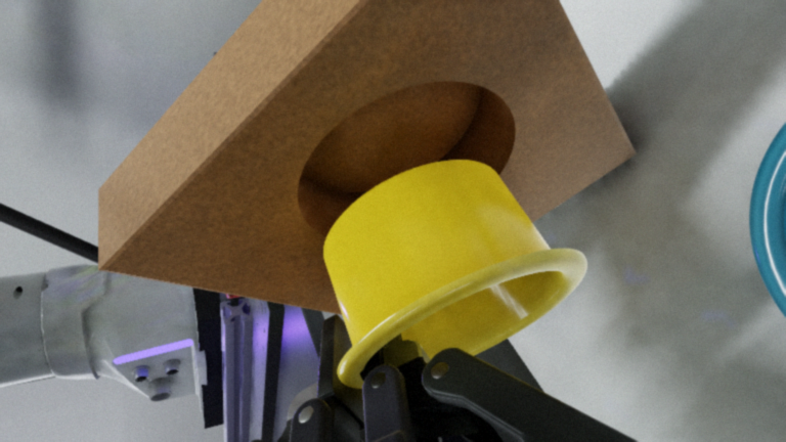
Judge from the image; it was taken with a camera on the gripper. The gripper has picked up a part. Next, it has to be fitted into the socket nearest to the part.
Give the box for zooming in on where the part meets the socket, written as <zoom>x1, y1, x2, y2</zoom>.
<zoom>280, 0, 680, 400</zoom>
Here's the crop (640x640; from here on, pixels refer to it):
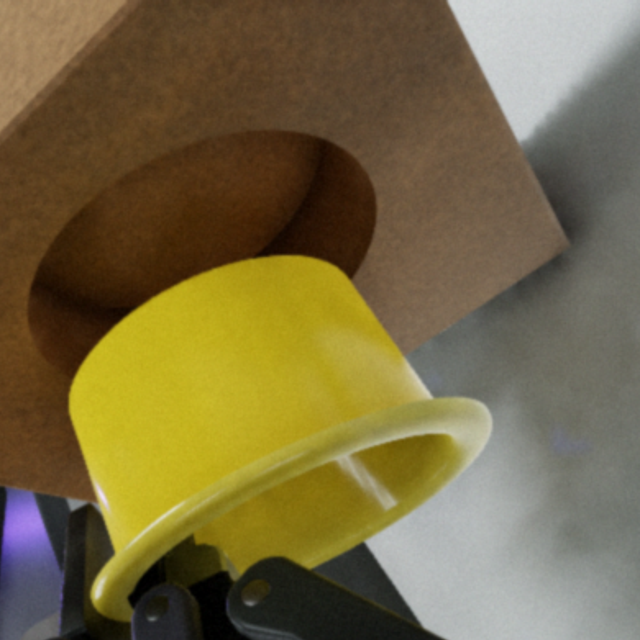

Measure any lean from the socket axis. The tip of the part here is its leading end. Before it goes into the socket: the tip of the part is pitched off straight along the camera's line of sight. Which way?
Toward the lens

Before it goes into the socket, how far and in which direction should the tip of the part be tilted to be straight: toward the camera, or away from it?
4° away from the camera

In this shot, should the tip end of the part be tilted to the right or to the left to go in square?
It should be tilted to the right.

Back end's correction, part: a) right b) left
b

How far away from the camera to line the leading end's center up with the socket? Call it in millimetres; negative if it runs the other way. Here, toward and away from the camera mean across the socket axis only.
-19.7

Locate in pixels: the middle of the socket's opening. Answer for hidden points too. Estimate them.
[209, 282]

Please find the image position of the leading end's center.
[211, 353]

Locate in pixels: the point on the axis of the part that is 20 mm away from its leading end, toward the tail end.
[247, 425]

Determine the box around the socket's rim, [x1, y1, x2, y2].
[28, 130, 376, 390]

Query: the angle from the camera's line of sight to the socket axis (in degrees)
54

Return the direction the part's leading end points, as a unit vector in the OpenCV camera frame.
[-0.38, -0.79, 0.48]

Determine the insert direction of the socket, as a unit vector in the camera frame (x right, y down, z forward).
[-0.33, -0.78, 0.53]

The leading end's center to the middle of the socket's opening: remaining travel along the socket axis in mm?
4.0 mm

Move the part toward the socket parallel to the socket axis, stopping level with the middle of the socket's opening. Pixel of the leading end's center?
[204, 339]

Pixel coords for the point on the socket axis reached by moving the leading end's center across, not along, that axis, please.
[215, 296]
